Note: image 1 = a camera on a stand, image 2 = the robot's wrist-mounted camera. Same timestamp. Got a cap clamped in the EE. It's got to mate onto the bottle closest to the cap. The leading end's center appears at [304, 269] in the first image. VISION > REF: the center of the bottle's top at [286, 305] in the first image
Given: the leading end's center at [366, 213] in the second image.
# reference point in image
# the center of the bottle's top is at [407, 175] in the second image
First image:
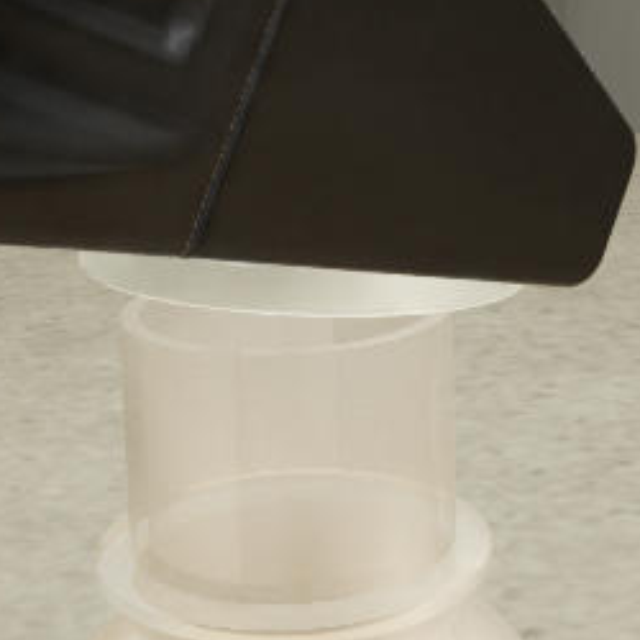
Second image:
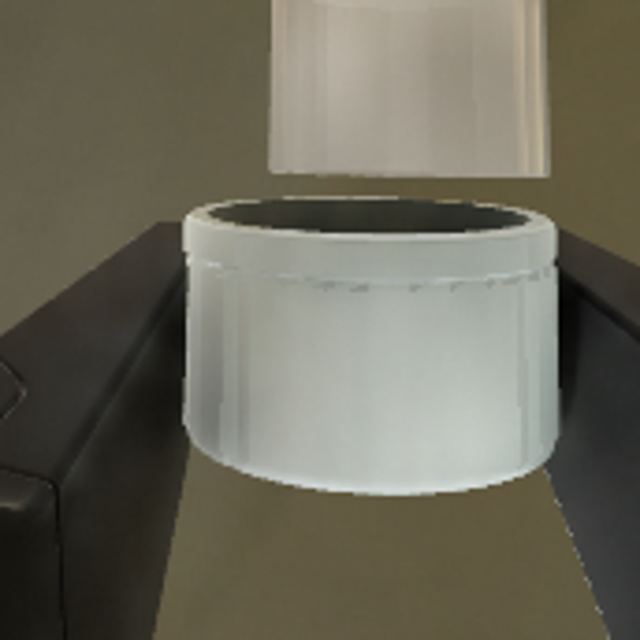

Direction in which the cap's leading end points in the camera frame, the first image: [-0.05, 1.00, 0.07]
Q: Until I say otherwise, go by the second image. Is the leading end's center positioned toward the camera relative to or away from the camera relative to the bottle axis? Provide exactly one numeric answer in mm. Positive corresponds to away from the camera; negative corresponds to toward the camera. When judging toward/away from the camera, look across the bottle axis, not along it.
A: -0.6
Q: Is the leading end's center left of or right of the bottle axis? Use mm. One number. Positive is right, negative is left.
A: -3.6
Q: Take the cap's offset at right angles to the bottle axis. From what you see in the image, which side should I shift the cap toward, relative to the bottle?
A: The right
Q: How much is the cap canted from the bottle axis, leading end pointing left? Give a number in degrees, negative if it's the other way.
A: 0
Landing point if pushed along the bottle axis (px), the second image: [366, 174]
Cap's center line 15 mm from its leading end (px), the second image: [366, 385]
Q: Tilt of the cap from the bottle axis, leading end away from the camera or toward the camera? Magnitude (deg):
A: Toward, 6 deg
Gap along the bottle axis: 3.5 mm
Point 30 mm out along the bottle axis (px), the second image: [408, 530]
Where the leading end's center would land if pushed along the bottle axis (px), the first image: [306, 317]
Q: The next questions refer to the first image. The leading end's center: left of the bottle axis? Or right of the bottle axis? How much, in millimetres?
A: Right, 1.4 mm
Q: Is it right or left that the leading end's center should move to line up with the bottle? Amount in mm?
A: Left, 1.4 mm
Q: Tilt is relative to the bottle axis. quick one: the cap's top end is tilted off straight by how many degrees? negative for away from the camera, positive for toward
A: -3°
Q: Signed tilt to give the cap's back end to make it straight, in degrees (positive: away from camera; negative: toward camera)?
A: -3°
